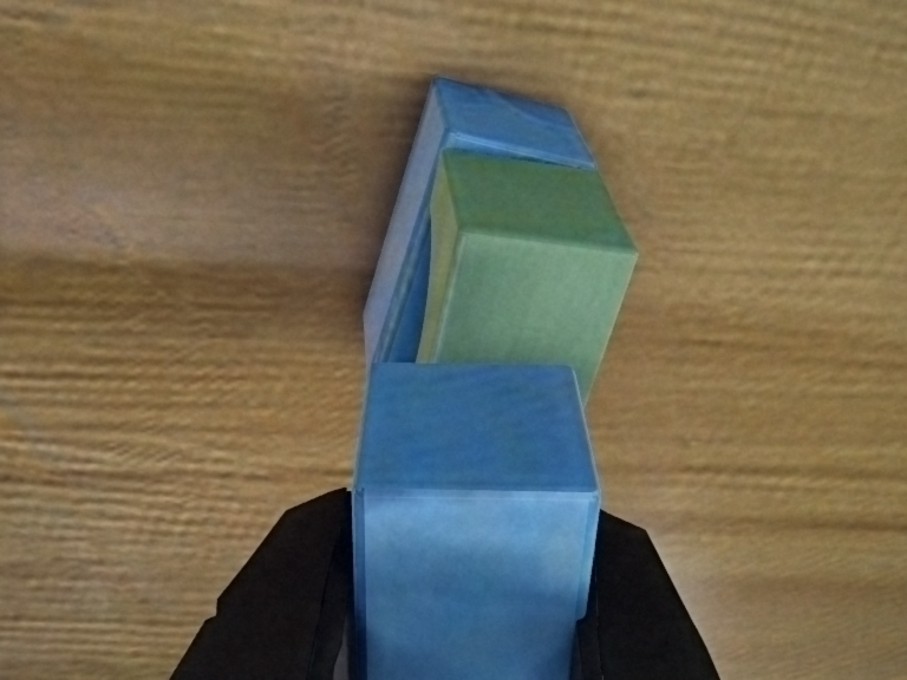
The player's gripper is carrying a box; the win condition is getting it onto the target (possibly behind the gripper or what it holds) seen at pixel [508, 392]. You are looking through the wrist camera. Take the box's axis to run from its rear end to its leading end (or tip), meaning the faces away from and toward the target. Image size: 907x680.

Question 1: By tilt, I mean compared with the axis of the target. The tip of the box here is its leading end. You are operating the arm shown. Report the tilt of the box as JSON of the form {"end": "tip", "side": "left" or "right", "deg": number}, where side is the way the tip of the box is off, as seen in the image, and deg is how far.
{"end": "tip", "side": "right", "deg": 6}
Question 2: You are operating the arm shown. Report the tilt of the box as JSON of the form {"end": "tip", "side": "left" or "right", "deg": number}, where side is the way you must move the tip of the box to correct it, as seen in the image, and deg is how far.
{"end": "tip", "side": "left", "deg": 6}
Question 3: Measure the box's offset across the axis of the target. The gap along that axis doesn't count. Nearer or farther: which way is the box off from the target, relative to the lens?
Farther
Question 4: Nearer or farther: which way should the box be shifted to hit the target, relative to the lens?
Nearer
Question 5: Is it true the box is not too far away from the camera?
No
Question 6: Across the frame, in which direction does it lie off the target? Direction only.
left
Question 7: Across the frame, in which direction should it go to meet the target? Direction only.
right
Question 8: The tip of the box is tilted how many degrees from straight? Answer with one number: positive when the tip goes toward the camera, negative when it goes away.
-6°
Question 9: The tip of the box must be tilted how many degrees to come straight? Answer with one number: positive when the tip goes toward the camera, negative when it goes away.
+6°
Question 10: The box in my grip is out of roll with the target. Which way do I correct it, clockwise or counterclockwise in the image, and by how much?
Clockwise, by 10°.
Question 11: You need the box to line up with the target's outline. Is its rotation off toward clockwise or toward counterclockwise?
It's off toward counterclockwise.
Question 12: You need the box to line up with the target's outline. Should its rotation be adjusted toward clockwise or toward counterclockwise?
It should be adjusted toward clockwise.
